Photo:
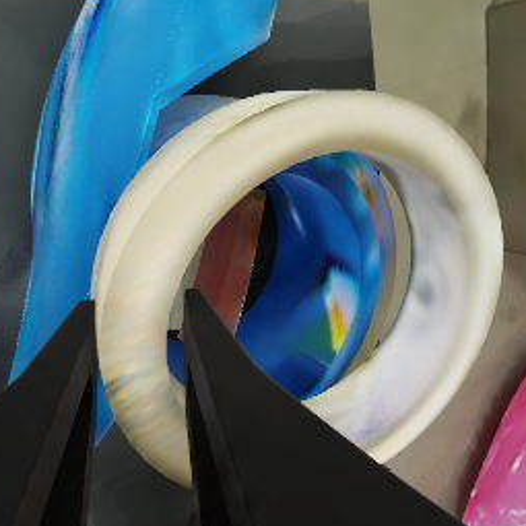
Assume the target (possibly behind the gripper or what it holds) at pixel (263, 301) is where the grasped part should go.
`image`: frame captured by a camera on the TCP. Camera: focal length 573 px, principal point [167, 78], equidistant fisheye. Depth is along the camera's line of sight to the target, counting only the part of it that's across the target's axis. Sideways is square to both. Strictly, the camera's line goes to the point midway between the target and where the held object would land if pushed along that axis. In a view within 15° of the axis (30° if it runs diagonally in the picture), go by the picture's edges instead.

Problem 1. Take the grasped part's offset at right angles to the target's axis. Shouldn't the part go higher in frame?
No
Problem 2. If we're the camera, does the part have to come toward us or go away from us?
away from us
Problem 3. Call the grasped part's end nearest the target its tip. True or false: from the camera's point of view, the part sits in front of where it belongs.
True
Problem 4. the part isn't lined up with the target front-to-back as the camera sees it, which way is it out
forward, toward the camera
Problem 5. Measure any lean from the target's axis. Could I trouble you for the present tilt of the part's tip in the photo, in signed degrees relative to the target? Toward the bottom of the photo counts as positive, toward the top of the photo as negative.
-3.9°
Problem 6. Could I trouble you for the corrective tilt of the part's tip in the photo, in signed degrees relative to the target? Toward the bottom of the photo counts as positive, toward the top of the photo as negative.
+3.9°
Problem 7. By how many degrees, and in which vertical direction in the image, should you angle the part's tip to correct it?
3.9° down
